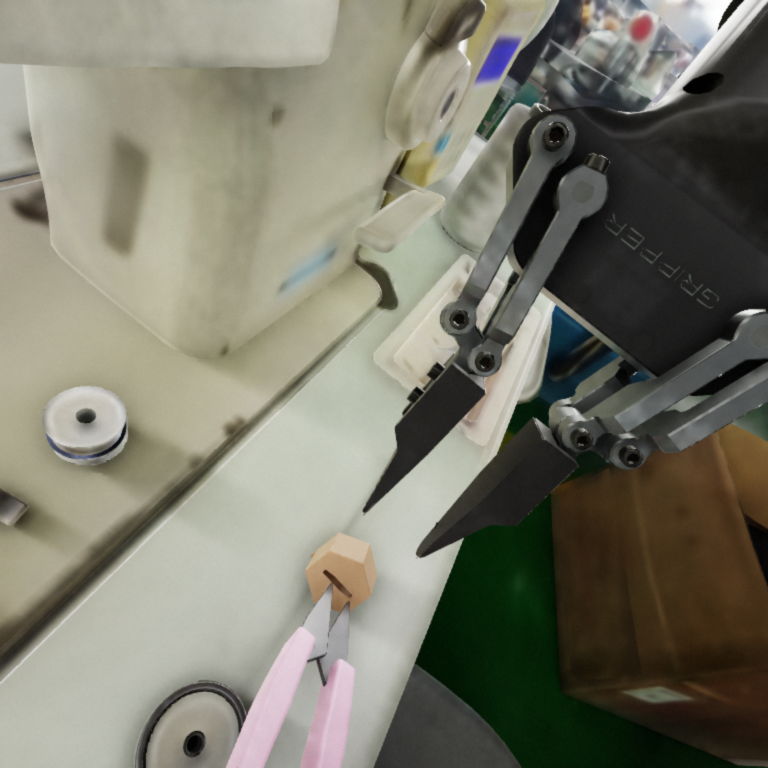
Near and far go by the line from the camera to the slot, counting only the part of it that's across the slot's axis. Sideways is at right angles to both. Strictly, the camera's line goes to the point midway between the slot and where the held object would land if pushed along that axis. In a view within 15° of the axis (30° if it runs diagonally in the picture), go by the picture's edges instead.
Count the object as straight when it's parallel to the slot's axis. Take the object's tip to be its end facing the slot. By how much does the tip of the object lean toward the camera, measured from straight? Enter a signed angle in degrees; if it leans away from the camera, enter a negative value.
-6°

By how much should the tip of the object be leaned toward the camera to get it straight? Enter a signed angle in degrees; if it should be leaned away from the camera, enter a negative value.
6°

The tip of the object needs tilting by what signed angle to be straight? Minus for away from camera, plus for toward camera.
+6°

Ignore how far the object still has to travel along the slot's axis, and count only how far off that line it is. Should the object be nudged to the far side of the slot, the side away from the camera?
No

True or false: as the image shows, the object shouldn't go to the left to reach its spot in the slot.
False

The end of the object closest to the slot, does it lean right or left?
It leans left.

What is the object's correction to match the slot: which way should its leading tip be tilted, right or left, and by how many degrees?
Right, 2 degrees

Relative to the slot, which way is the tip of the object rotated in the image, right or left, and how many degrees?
Left, 2 degrees
